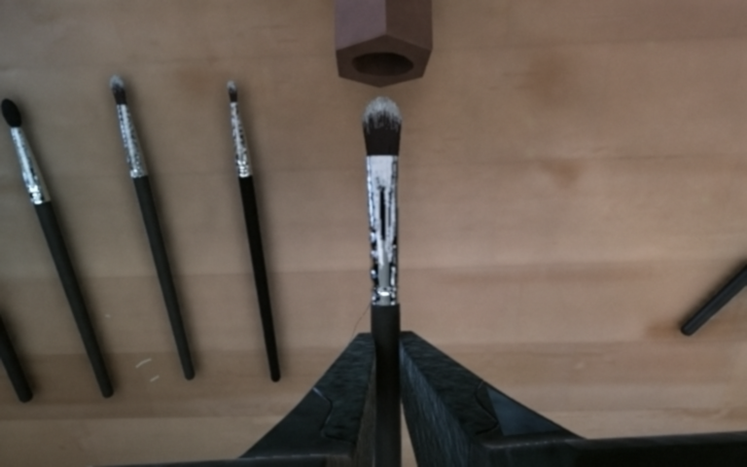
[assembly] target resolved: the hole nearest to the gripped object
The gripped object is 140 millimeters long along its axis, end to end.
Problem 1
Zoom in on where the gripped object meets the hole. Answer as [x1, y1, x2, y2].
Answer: [280, 20, 530, 270]
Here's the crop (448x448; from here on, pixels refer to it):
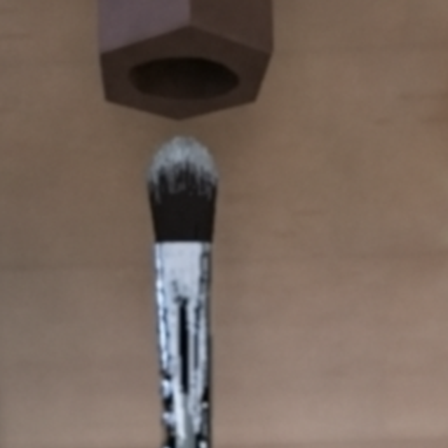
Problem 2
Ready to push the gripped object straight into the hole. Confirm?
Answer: No. Tilt the gripped object's rear end 8° to the near side, pivoting on its leading end. Then guide it straight in.
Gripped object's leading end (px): [180, 136]
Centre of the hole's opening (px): [183, 79]
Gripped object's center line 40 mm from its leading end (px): [186, 416]
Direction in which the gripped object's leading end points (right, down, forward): [-0.02, -1.00, -0.07]
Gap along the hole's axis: 8.3 mm
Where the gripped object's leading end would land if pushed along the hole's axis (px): [179, 79]
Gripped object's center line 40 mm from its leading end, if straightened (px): [185, 418]
